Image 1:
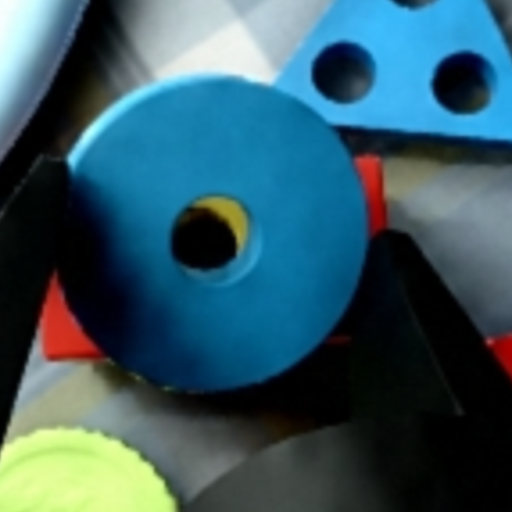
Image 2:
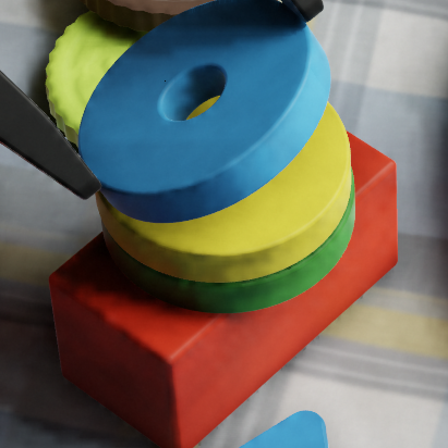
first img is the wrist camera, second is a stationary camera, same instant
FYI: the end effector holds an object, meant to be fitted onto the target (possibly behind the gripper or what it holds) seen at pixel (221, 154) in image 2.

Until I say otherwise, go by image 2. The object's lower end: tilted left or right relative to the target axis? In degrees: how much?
25° right
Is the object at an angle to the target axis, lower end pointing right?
Yes
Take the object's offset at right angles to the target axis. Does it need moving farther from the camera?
Yes.
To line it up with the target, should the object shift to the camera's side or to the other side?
the other side
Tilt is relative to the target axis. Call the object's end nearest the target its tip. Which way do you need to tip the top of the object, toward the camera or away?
toward
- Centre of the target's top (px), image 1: [199, 246]
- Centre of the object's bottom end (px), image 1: [205, 228]
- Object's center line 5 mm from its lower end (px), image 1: [211, 236]
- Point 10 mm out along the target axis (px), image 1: [192, 237]
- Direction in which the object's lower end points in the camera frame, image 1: [-0.16, -0.25, 0.96]
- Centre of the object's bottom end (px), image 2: [214, 123]
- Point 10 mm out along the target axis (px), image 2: [218, 115]
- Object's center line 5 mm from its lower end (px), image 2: [200, 103]
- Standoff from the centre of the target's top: 10 mm
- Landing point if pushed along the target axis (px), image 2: [217, 164]
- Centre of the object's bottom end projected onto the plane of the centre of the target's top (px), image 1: [211, 238]
